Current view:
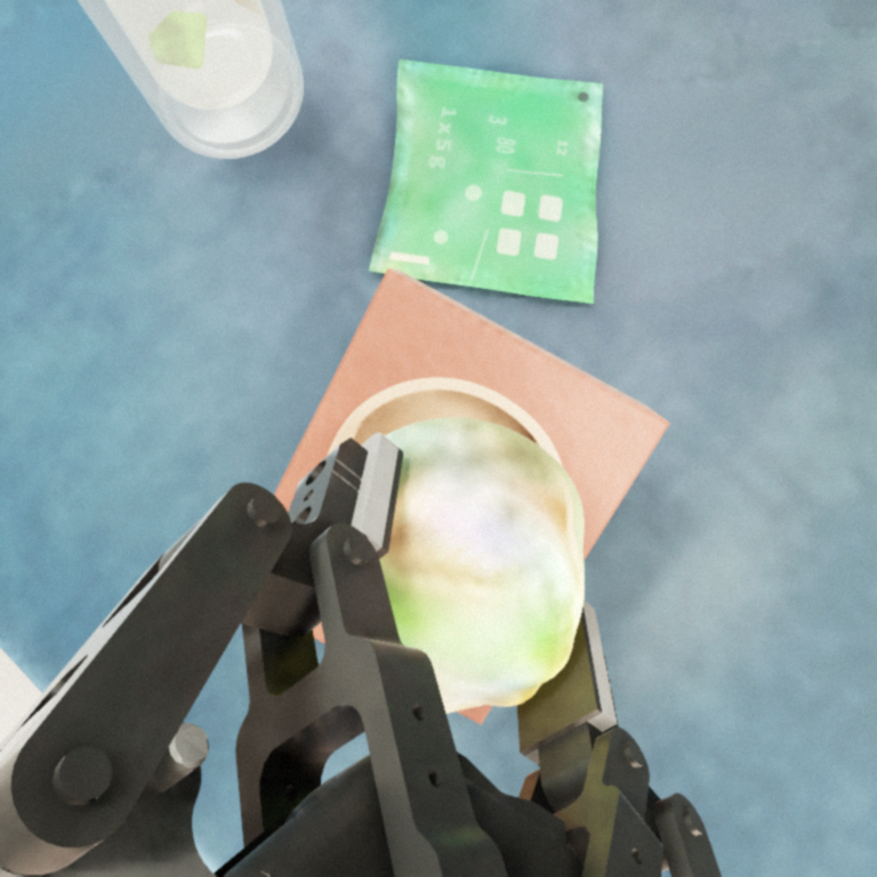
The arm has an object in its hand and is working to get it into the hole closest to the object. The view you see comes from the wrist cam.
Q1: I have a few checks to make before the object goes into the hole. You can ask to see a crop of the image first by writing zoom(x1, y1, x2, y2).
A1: zoom(180, 280, 640, 740)
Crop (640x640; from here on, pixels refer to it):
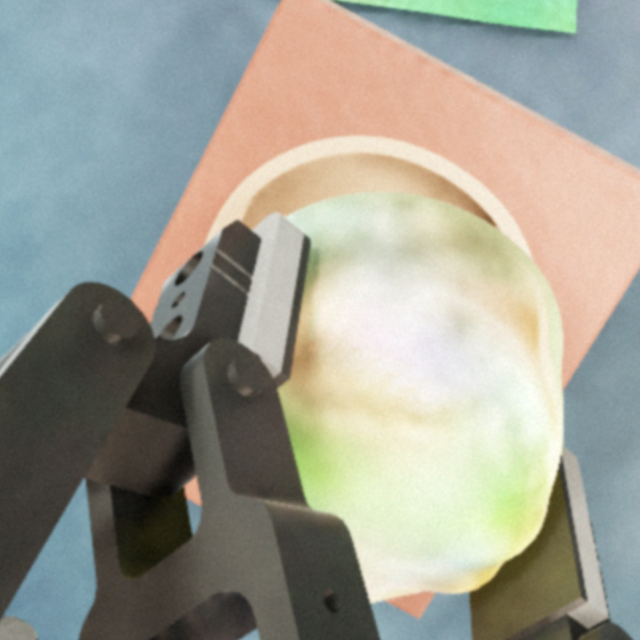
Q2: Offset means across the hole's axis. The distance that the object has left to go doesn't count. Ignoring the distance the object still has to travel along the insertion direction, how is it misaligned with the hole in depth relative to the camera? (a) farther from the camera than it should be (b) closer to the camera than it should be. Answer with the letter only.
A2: b
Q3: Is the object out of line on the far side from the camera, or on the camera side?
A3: On the camera side, 4.4 mm.
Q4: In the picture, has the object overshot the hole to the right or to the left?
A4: It has overshot to the right.
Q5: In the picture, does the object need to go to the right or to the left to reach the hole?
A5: It needs to go to the left.
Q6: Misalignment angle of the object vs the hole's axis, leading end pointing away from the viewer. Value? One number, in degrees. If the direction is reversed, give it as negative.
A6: -23
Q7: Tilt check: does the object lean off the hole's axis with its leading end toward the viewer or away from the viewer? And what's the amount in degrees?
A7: 23° toward
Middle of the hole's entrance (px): [365, 303]
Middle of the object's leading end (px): [391, 319]
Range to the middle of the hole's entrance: 21.3 cm
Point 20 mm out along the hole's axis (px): [359, 332]
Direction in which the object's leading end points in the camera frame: [0.09, -0.57, 0.82]
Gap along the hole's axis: 0.0222 m
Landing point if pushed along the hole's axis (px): [394, 287]
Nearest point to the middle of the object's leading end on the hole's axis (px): [358, 336]
